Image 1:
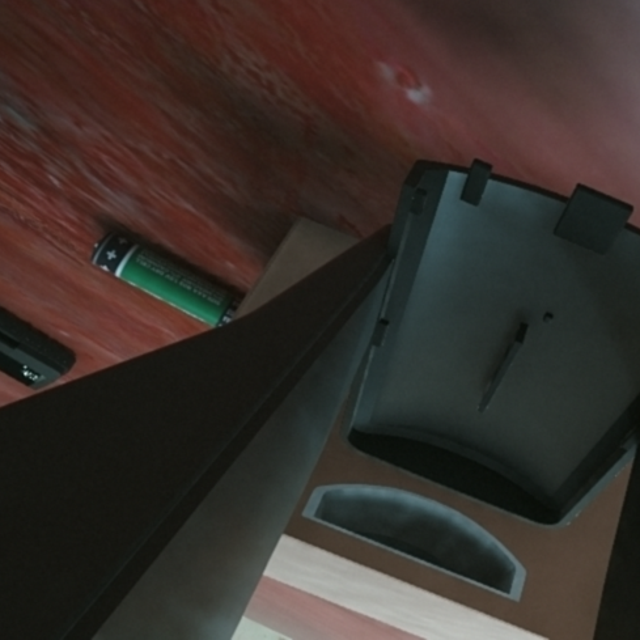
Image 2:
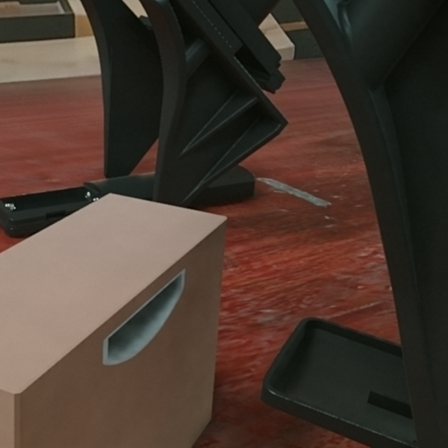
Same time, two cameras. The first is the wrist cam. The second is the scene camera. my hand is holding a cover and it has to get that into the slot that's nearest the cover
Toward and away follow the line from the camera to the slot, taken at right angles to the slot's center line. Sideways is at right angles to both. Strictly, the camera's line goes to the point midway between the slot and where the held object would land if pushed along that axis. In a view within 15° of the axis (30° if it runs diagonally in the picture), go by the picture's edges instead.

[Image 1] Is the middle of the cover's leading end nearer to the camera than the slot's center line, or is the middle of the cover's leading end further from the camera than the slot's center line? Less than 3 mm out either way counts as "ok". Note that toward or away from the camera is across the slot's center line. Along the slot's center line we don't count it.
ok
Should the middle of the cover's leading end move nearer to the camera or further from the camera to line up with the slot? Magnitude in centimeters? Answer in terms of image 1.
0.0 cm
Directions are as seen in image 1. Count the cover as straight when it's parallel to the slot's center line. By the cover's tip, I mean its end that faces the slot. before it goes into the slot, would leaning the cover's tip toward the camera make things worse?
yes
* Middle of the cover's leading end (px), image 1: (454, 469)
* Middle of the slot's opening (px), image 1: (421, 528)
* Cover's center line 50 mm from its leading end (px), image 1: (567, 269)
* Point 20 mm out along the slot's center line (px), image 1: (441, 495)
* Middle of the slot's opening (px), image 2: (147, 323)
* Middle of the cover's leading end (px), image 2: (279, 361)
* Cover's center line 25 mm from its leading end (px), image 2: (399, 405)
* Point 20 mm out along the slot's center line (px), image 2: (229, 345)
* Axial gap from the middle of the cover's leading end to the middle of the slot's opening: 3.1 cm
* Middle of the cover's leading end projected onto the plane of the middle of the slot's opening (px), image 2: (147, 324)
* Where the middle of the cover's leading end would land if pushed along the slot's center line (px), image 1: (421, 525)
